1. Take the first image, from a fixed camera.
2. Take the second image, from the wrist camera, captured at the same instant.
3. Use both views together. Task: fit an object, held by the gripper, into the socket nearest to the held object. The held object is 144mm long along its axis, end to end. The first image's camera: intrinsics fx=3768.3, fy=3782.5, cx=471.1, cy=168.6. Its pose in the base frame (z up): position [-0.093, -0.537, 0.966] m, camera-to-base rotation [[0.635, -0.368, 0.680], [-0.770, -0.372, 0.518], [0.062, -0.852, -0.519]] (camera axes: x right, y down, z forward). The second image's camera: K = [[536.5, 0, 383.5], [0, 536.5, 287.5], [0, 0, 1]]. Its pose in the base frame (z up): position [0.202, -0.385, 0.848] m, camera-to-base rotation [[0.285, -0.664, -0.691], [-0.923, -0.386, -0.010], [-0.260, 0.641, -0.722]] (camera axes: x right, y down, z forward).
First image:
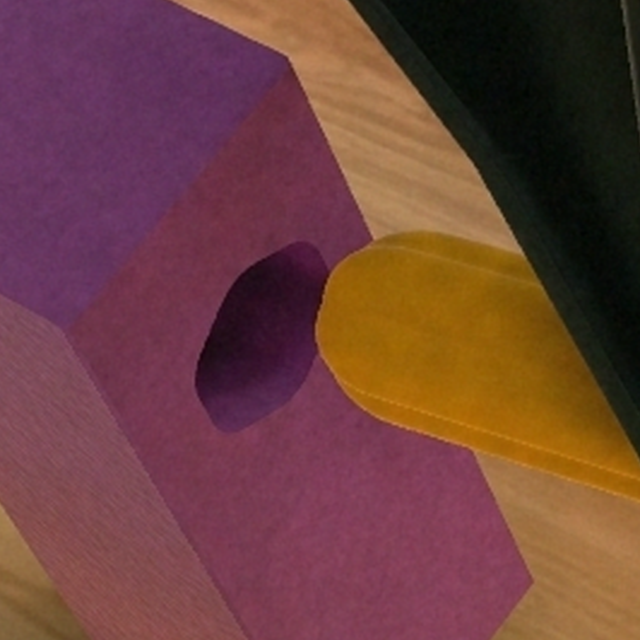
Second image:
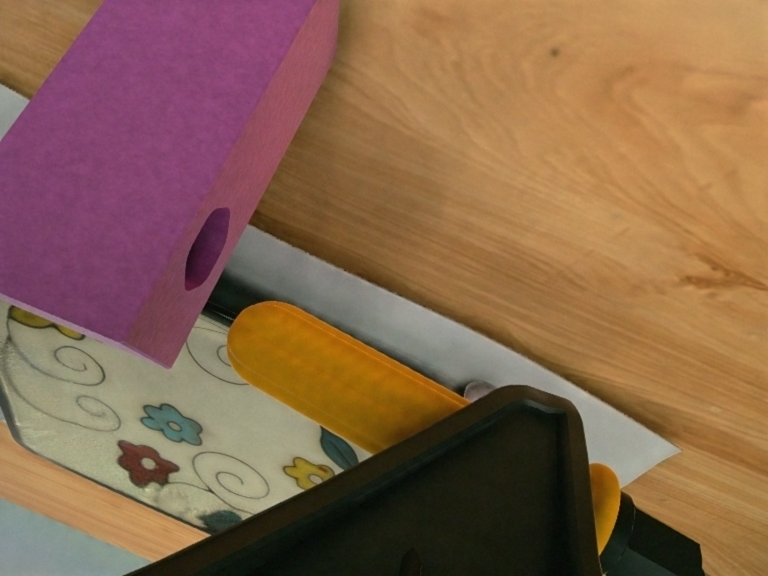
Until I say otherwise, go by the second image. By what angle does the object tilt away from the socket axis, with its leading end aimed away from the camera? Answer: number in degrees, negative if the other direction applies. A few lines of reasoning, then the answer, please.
If it were straight, the object would be seen about 78° from end-on
It's seen about 70° from end-on
Its rear end leans 78 - 70 = 8° towards the camera, so its leading end points away from the camera
So: 8
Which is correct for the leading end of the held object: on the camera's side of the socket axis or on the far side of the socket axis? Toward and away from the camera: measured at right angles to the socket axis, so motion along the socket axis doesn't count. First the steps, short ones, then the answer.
The second image: leading end at (236, 324), socket at (208, 248)
The first image: leading end at (341, 305), socket at (266, 337)
Let g be the gap along the axis, d the offset away from the second image's camera, and s the offset downward in the second image
s ≈ 11.5 mm
In the second image it looks 10.3 mm out along the axis: 0.95 g + 0.3 d - 0.02 s = 10.3
In the first image it looks -5.5 mm across the axis (down is positive): 0.99 d - 0.15 s = -5.5
Solving: g = 12.3 mm, d = -3.8 mm
So: camera's side
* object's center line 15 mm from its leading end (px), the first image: (479, 345)
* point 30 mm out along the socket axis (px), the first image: (523, 474)
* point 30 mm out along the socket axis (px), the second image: (345, 306)
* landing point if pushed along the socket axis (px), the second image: (177, 299)
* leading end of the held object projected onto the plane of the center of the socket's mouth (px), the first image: (237, 251)
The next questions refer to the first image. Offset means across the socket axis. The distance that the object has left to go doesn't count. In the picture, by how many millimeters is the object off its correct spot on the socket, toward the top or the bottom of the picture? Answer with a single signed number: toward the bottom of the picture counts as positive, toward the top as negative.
-5.6 mm
